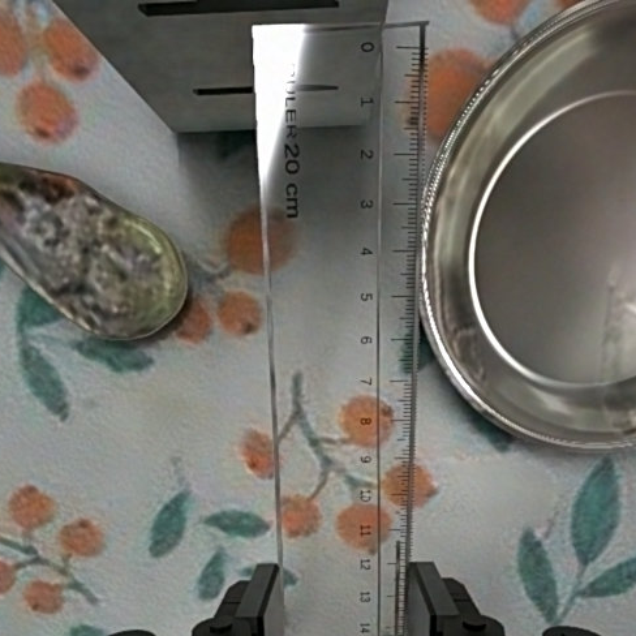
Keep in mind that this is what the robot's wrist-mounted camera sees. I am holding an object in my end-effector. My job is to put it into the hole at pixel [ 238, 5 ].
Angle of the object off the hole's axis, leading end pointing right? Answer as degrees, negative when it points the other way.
0
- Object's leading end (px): (339, 22)
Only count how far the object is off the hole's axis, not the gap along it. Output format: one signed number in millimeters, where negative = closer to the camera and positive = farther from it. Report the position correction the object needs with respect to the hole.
-2.0
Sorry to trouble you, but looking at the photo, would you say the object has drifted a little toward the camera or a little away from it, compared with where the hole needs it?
away
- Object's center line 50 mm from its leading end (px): (342, 277)
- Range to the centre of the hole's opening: 15.2 cm
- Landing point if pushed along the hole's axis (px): (338, 8)
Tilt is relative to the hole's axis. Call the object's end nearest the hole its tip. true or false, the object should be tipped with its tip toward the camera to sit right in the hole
true
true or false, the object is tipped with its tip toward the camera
false
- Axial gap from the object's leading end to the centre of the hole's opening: 2.3 mm
